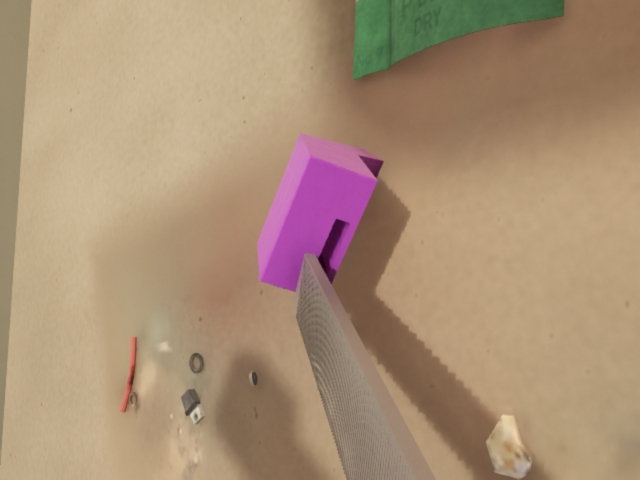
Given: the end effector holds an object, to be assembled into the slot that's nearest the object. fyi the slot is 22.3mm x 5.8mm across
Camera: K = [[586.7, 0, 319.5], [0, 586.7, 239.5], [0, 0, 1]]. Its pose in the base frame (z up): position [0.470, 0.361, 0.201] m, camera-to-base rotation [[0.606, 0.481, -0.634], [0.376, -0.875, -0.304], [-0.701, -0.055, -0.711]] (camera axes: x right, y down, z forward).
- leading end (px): (303, 278)
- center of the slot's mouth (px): (331, 247)
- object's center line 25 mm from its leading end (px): (315, 305)
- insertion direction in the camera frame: [-0.13, -0.37, 0.92]
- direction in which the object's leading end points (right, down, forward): [-0.18, -0.30, 0.94]
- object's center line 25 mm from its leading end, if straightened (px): (311, 311)
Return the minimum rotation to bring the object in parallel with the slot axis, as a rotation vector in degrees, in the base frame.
[3, -1, -5]
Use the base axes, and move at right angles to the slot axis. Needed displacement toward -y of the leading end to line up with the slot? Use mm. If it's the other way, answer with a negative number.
-13.8
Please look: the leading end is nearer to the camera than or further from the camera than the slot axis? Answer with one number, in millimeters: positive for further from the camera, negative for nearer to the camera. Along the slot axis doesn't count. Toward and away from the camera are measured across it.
7.5
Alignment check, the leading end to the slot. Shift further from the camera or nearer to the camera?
nearer
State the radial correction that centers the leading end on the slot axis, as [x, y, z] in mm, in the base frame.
[3.2, 13.8, -4.9]
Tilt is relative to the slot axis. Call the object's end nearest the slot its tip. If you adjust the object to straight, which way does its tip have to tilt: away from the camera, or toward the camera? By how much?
Toward the camera, 4 degrees
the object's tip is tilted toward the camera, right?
no
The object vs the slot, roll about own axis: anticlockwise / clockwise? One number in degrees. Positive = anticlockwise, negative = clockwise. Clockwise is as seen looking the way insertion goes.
7
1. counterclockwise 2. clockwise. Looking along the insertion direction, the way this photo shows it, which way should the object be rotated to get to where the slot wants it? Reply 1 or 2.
2
